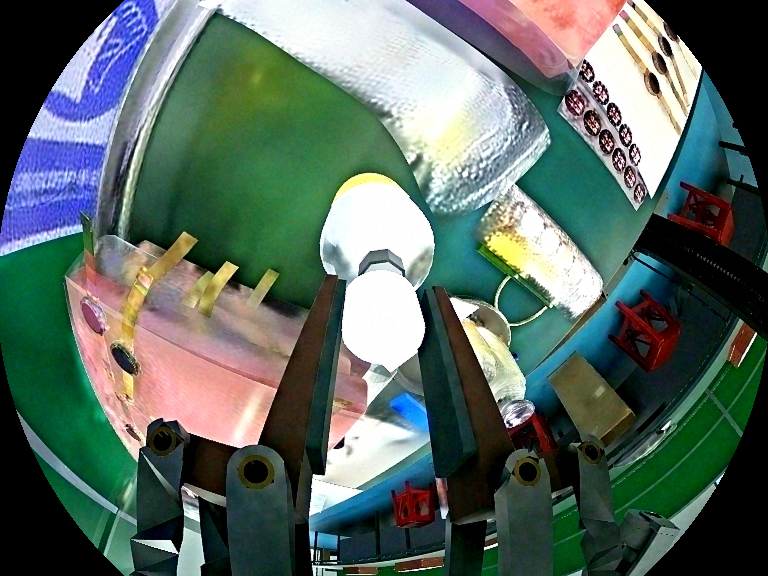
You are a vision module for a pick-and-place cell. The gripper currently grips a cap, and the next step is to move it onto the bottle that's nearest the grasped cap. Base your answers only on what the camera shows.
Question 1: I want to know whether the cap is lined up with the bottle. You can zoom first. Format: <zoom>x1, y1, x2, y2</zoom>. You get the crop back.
<zoom>310, 210, 440, 340</zoom>
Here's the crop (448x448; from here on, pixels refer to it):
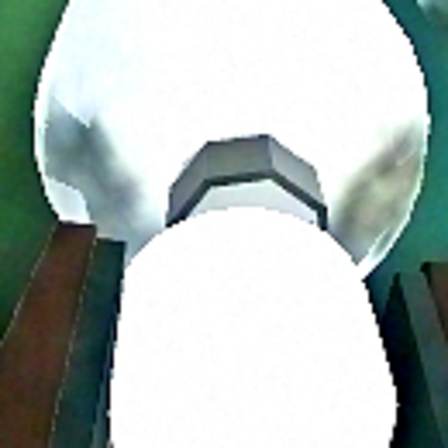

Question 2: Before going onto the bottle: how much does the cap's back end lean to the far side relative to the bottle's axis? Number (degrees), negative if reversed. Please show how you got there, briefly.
Leading end at (242, 320)
10 mm back along its center line: (244, 377)
If it were straight, that would be at (245, 370)
The difference has a component of 7.7 px to the far side
At about 8.22 px/mm, that's 7.7 / 8.22 = 0.9 mm
Its back end leans asin(0.9 / 10) = 5° that way, so its leading end points to the near side
Answer: 5

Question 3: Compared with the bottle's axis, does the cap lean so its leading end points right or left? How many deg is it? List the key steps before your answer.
Leading end at (242, 320)
10 mm back along its center line: (244, 377)
If it were straight, that would be at (245, 370)
The difference has a component of 1.3 px left
At about 9.88 px/mm, that's 1.3 / 9.88 = 0.1 mm
Its back end leans asin(0.1 / 10) = 1° that way, so its leading end points right
Answer: 1 degree right

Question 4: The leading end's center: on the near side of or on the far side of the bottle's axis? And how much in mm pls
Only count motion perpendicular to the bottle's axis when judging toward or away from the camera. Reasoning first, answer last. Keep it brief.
Leading end at (242, 320), bottle at (249, 248)
Gap along the axis ≈ 24.8 mm
Pushed straight on, it lands at (236, 227)
Its miss has a component of 22.6 px to the near side
Scale that way ≈ 6.7 px/mm
Offset = 22.6 / 6.7 = 3.4 mm
Answer: 3.4 mm to the near side

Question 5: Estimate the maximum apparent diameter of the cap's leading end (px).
252

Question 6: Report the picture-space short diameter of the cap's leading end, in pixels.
205

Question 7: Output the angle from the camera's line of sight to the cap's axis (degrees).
36

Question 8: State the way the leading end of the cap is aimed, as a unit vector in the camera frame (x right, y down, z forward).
[-0.04, -0.54, 0.84]

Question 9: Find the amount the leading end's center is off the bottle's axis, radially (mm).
3.7
